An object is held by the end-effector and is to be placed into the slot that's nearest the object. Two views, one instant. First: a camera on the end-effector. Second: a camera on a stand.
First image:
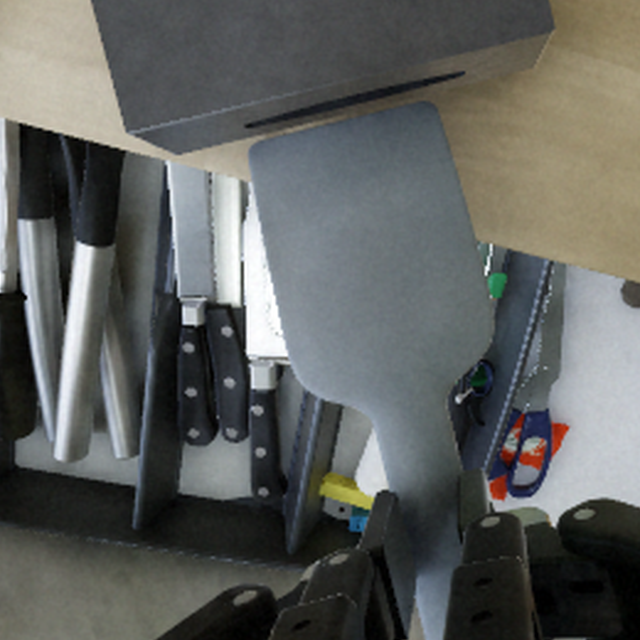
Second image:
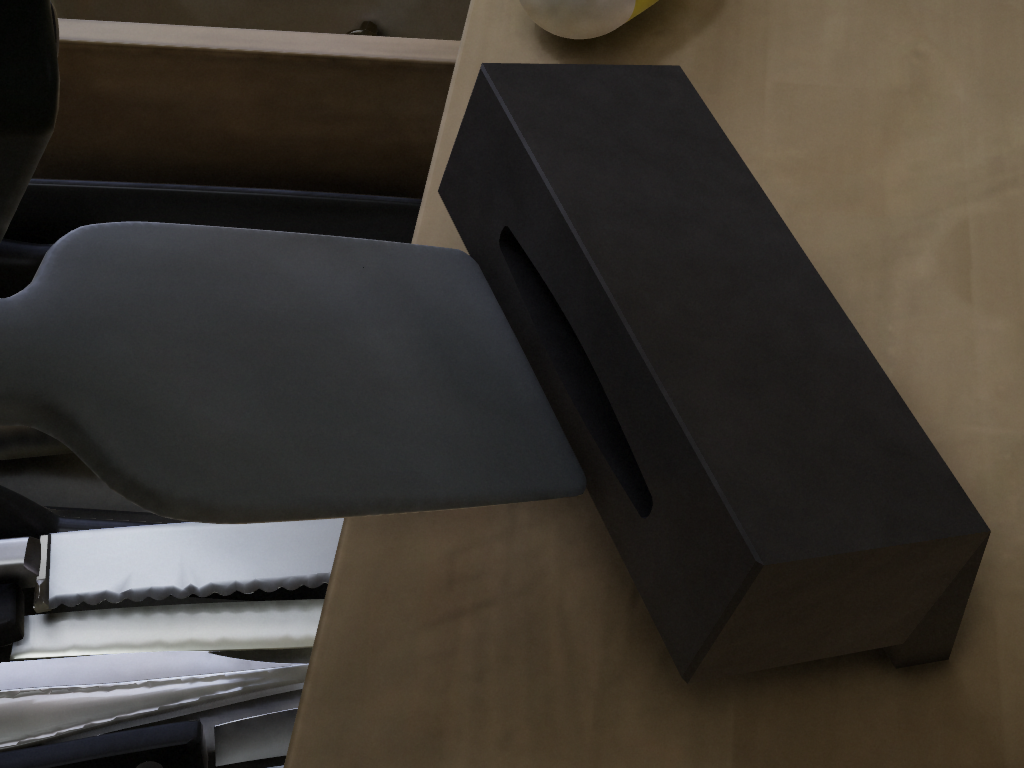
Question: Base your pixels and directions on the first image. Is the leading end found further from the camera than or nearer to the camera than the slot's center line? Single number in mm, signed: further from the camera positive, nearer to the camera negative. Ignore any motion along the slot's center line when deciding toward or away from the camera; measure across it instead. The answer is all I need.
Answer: +6.9
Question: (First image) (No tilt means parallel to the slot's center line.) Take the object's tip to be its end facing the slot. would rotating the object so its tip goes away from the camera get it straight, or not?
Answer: no
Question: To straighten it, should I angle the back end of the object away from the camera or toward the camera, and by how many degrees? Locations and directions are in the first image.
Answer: Away from the camera, 6 degrees
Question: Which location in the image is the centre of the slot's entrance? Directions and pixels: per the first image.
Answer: [355, 99]
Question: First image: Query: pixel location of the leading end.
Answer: [339, 120]
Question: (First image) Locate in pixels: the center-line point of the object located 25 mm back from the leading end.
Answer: [361, 206]
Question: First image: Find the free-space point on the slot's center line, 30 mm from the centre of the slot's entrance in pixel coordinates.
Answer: [382, 208]
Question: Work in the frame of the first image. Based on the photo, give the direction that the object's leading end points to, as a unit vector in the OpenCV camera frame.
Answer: [-0.25, -0.97, 0.07]
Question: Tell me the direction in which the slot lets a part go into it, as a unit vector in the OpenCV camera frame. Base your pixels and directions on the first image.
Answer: [-0.24, -0.97, -0.03]
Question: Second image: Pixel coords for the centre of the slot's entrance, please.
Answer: [571, 362]
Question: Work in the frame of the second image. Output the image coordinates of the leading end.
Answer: [529, 364]
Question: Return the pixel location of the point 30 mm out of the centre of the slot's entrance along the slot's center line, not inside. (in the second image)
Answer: [395, 376]
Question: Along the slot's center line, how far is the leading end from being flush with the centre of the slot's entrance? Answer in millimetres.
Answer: 2.7 mm
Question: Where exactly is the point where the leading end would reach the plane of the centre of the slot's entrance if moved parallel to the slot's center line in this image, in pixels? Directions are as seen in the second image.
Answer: [544, 363]
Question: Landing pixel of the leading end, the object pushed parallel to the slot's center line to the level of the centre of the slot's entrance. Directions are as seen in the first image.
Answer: [337, 111]
